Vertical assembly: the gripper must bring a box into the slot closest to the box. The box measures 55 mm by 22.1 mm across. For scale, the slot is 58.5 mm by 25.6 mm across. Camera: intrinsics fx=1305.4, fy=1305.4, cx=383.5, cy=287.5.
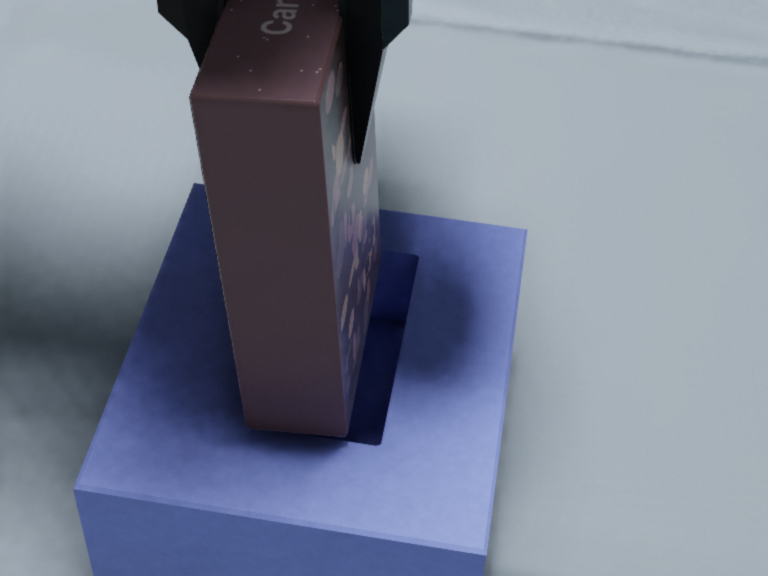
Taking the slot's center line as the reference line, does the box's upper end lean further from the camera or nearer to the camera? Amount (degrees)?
Further, 1.0°
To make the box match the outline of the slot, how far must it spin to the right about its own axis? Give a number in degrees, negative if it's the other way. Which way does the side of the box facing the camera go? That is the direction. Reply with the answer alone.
-1.7
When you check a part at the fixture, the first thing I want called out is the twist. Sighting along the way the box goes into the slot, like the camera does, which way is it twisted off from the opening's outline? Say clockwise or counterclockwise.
counterclockwise
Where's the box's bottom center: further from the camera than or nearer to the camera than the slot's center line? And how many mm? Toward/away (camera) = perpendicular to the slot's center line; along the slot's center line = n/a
Nearer, 2 mm
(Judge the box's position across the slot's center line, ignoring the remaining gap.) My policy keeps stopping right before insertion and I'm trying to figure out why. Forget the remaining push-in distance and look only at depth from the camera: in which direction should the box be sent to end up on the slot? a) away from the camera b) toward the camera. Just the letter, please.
a
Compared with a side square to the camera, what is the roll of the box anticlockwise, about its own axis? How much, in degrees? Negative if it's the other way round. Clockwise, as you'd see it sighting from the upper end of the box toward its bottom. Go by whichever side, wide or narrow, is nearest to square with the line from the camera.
-13.9
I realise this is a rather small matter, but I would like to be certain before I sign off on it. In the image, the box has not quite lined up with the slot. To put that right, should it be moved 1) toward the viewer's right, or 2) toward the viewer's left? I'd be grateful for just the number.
1
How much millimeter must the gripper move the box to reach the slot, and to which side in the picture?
7 mm to the right
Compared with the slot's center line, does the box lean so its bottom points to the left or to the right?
Right
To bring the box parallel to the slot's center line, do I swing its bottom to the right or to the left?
Left
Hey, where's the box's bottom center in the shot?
(317, 339)
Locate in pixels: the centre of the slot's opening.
(346, 336)
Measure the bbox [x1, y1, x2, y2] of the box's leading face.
[245, 251, 381, 439]
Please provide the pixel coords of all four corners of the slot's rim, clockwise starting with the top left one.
(316, 240), (419, 255), (380, 446), (262, 428)
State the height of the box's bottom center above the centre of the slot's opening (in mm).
1 mm
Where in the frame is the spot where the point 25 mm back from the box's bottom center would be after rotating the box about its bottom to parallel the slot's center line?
(317, 262)
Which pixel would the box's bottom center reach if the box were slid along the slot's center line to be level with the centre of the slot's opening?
(317, 342)
